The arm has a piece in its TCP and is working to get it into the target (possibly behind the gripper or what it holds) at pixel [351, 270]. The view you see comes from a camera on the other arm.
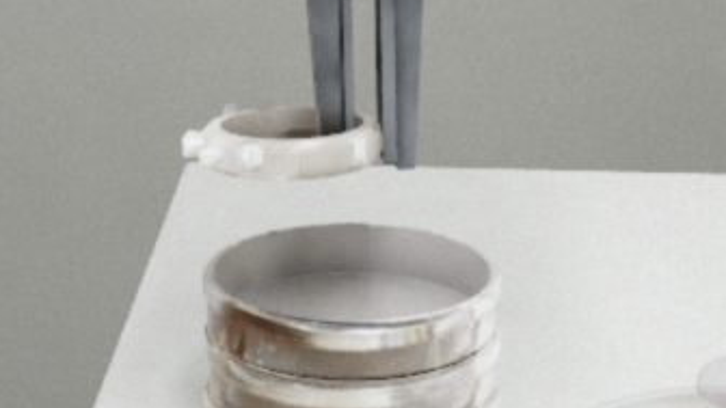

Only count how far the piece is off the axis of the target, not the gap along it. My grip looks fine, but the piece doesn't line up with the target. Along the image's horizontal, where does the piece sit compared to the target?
To the left of it.
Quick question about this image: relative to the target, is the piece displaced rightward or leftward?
It's displaced leftward.
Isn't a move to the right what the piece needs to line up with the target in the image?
Yes
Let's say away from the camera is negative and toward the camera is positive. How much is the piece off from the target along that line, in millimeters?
+8.8 mm
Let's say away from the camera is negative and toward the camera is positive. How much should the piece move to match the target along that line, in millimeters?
-8.8 mm
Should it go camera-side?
No.
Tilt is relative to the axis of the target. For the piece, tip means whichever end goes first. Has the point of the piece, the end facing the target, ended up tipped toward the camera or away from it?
Toward the camera
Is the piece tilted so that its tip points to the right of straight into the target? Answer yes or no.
yes
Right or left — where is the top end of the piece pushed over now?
It is pushed over to the left.
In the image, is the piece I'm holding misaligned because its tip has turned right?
Yes
